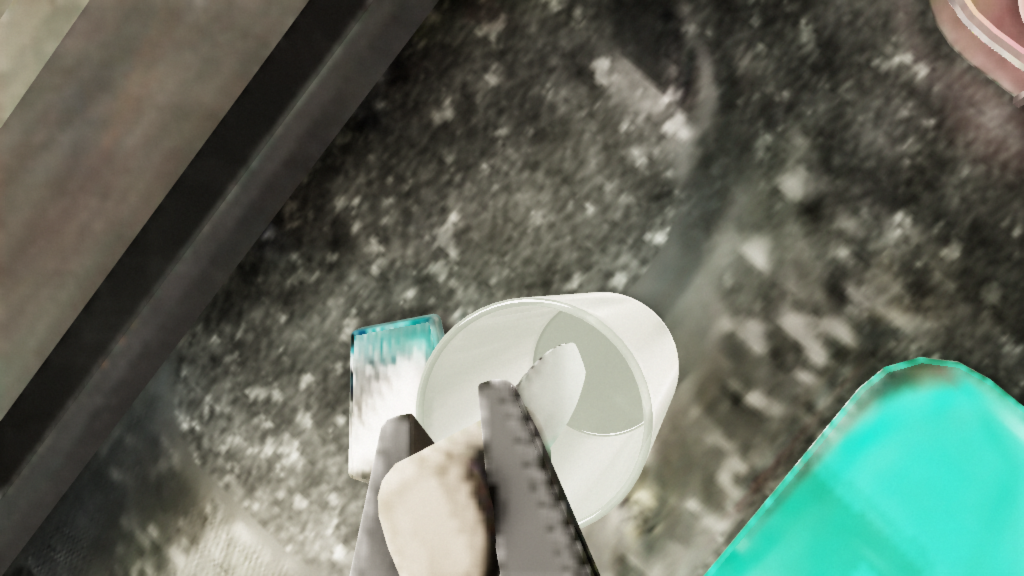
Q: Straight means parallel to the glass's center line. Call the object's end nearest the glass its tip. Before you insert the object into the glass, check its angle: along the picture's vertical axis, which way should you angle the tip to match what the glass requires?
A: Up

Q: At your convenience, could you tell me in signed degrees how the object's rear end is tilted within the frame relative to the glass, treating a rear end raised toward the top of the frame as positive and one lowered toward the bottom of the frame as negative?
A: +2°

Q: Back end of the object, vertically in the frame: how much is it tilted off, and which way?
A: 2°, up

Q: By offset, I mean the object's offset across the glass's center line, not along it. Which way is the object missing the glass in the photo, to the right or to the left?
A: It's missing it to the right.

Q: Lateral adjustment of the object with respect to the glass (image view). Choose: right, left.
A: Left

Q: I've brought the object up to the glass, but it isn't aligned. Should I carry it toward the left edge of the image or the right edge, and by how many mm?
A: The left edge, 13.8 mm

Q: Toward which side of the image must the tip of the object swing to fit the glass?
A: Right

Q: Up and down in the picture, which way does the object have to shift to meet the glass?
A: Down
